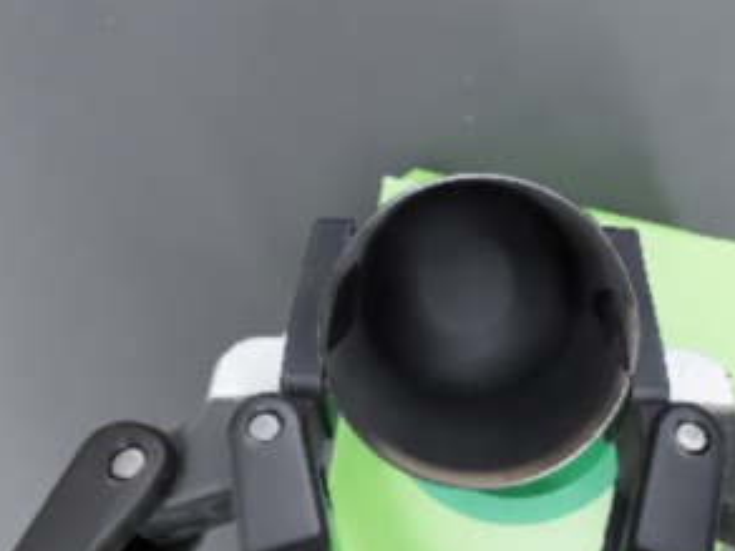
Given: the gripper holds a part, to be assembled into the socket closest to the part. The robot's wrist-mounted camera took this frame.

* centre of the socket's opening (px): x=517, y=386
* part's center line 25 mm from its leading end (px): x=471, y=299
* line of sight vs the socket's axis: 17.1 deg
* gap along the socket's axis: 2.9 mm
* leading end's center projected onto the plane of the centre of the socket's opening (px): x=466, y=278

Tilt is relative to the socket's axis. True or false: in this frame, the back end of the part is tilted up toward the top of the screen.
False

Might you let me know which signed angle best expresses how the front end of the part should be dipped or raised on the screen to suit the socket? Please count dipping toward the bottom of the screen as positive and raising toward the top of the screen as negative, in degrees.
+3.4°

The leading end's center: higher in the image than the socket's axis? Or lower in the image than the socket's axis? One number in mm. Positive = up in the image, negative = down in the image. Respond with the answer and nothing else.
+27.4

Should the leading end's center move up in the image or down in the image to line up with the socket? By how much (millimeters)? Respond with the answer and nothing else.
27.4 mm down
